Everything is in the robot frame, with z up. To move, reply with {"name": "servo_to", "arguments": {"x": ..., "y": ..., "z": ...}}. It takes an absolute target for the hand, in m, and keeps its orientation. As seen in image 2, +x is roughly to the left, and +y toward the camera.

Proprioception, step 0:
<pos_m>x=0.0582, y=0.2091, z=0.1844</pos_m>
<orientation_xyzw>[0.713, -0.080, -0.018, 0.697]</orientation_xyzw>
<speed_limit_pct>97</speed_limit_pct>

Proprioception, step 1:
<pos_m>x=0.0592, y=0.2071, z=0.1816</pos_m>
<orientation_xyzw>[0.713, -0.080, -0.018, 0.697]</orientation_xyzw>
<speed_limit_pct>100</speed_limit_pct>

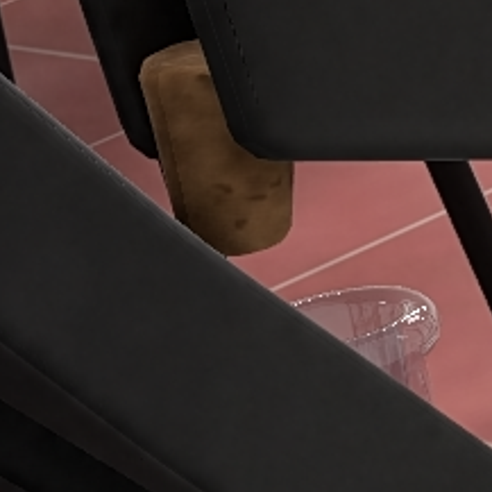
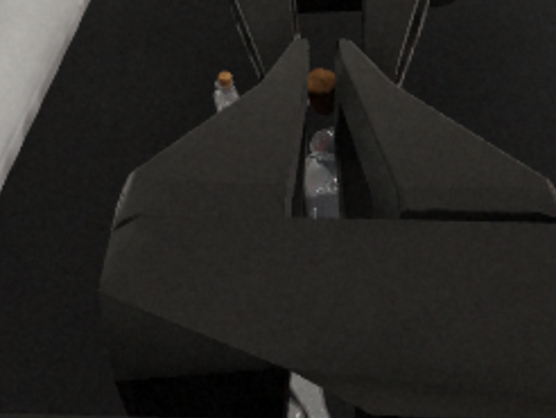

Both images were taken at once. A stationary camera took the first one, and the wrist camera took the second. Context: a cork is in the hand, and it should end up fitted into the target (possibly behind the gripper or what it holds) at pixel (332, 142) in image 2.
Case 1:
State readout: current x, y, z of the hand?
x=0.0592, y=0.2071, z=0.1816
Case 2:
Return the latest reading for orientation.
[0.713, -0.080, -0.018, 0.697]
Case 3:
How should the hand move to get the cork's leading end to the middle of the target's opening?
{"name": "servo_to", "arguments": {"x": 0.0588, "y": 0.2125, "z": 0.1757}}
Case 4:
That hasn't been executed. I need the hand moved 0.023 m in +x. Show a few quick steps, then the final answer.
Now at x=0.0592, y=0.2071, z=0.1816
Move by x=0.0230, y=0.0000, z=0.0000
x: 0.0592 + 0.0230 = 0.0822
y: 0.2071 + 0.0000 = 0.2071
z: 0.1816 + 0.0000 = 0.1816
Answer: {"name": "servo_to", "arguments": {"x": 0.0822, "y": 0.2071, "z": 0.1816}}
